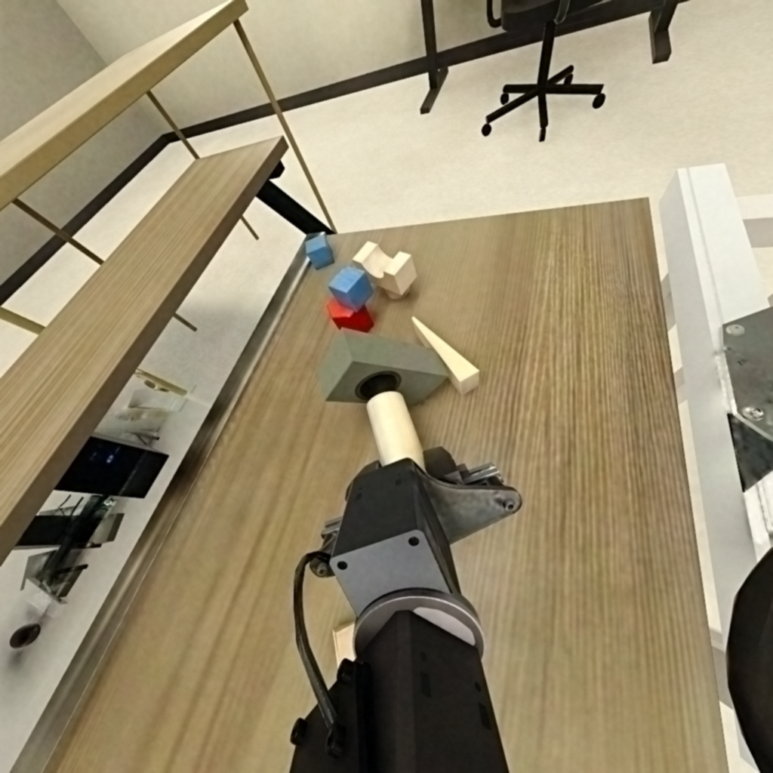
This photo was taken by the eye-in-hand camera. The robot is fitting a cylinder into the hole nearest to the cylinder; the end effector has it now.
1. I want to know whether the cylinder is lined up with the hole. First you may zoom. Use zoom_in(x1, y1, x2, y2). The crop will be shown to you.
zoom_in(320, 360, 450, 490)
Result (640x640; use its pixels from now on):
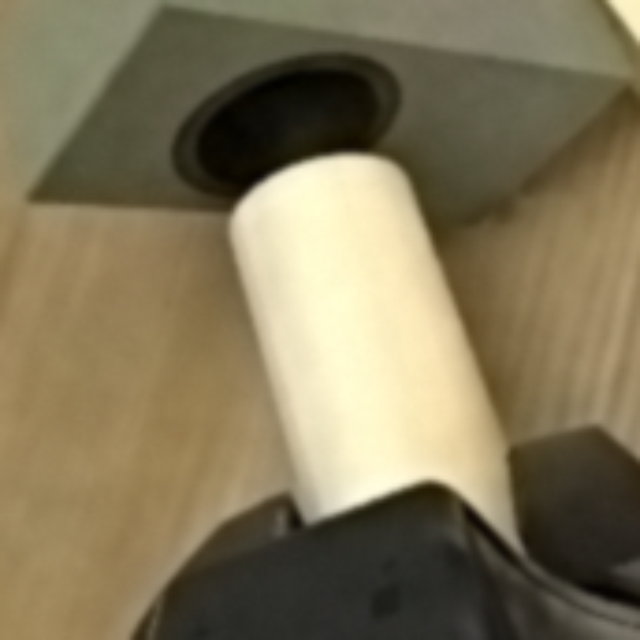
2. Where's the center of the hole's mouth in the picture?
[289, 130]
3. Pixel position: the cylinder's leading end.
[319, 206]
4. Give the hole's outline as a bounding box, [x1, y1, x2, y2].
[195, 69, 379, 185]
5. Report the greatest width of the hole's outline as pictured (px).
192 px
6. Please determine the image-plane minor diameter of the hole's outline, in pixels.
102 px
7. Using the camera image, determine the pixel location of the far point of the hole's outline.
[305, 175]
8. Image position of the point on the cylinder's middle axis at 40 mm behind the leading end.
[392, 439]
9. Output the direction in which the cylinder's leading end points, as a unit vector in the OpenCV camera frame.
[-0.26, -0.80, 0.54]
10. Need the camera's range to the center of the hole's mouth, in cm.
21.6 cm
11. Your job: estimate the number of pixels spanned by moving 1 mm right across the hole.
6.3
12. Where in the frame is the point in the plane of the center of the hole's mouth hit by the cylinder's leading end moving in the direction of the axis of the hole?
[297, 148]
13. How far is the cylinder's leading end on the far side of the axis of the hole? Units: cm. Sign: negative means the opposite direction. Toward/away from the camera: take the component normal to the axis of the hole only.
0.64
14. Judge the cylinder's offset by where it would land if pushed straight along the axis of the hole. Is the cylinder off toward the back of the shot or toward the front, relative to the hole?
Toward the back
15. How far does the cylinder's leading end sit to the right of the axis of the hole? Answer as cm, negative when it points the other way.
0.03
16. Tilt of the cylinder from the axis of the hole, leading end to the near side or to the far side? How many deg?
far side, 2.0°
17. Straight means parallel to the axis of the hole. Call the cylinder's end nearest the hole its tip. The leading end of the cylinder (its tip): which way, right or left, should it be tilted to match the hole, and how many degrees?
Left, 2.3°
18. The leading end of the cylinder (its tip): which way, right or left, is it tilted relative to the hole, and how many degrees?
Right, 2.3°
